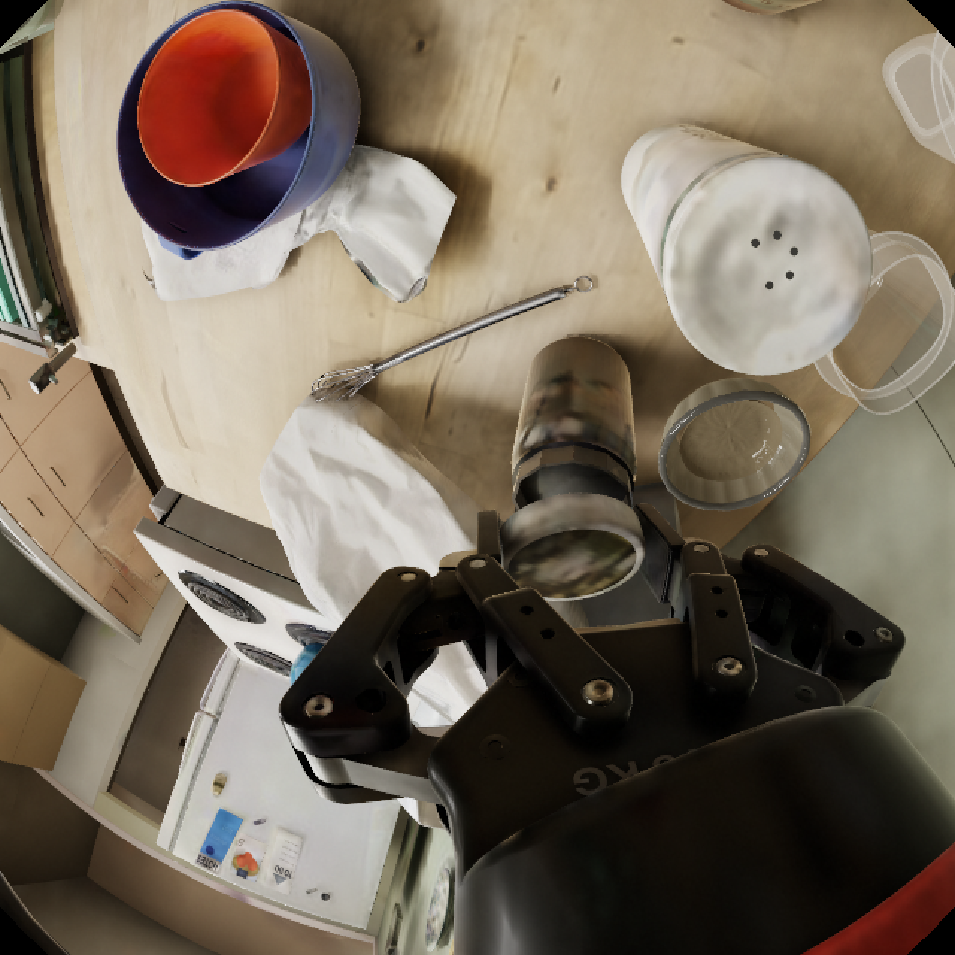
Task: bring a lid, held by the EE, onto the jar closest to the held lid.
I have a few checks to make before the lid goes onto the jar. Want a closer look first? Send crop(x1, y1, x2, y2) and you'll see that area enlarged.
crop(470, 410, 680, 620)
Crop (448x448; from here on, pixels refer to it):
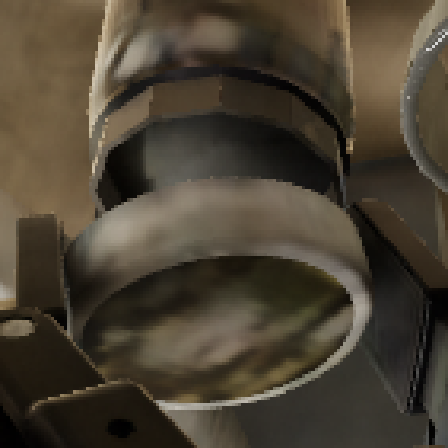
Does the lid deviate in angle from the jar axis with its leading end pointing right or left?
Left
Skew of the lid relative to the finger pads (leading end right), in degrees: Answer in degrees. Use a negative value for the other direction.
1
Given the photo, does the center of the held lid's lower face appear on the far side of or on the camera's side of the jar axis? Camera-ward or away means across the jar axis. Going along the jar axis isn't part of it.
Camera's side
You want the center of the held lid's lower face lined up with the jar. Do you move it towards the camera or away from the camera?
Away
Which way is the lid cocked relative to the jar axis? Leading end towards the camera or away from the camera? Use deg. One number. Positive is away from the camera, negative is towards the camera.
0
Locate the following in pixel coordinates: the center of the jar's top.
(216, 199)
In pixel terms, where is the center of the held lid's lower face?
(209, 278)
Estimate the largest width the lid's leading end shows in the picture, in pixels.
310 px
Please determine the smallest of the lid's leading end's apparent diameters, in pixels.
180 px
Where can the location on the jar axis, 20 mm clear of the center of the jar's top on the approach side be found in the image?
(209, 287)
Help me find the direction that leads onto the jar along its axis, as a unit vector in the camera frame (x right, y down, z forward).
[0.20, -0.73, 0.65]
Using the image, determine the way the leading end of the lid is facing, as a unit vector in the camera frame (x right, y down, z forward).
[0.01, -0.73, 0.68]
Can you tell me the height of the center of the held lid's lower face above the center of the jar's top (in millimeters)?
19 mm
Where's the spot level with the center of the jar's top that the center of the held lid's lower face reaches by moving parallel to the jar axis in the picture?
(217, 192)
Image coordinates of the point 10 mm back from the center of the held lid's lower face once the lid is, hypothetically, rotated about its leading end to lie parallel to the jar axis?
(205, 328)
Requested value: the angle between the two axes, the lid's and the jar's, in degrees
11 deg
